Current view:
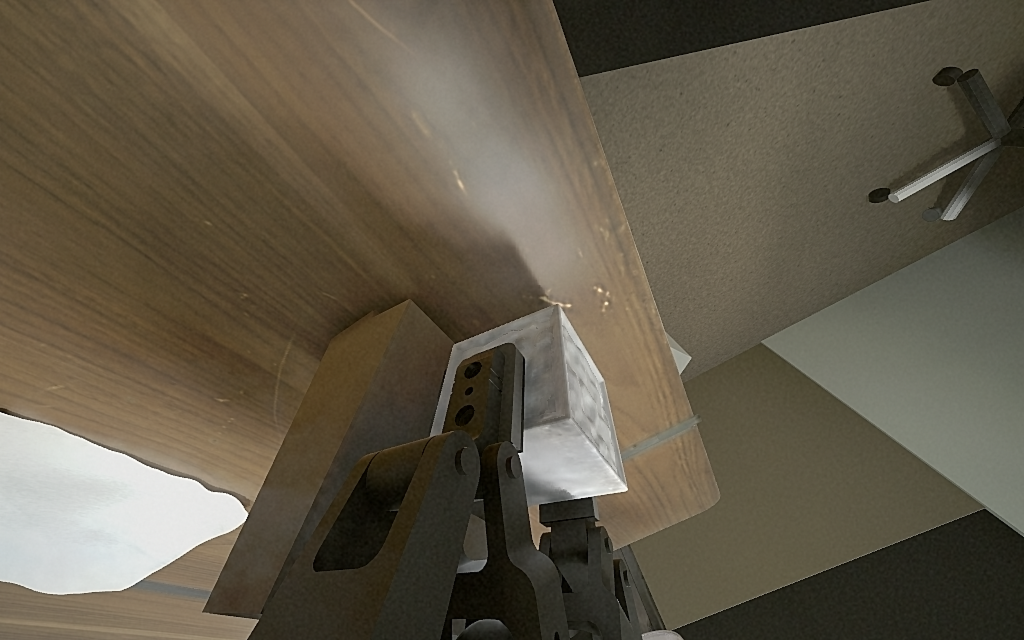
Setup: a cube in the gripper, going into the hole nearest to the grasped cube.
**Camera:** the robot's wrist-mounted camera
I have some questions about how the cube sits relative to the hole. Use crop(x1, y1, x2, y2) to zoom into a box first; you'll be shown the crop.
crop(340, 290, 690, 640)
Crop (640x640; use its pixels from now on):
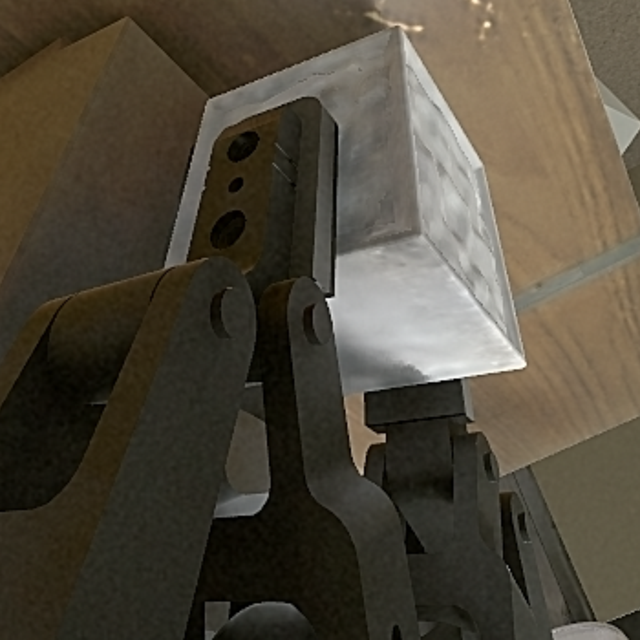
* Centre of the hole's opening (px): (238, 285)
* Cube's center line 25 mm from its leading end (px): (346, 221)
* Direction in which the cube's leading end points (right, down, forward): [-0.86, 0.34, 0.37]
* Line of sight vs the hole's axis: 54°
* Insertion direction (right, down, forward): [-0.86, 0.34, 0.38]
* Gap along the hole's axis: 12.3 mm
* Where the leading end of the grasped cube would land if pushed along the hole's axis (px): (212, 257)
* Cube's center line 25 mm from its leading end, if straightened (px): (345, 222)
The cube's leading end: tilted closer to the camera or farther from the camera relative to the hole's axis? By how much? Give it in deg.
1° closer
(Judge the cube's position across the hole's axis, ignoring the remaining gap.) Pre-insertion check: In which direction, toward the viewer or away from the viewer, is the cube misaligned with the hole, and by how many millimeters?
Toward the viewer, 8.5 mm
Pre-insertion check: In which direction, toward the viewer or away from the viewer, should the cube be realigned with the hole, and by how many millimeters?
Away from the viewer, 8.5 mm
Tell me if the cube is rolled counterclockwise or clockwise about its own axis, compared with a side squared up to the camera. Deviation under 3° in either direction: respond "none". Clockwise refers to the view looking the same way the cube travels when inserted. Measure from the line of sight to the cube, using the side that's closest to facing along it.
Clockwise
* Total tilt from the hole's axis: 1°
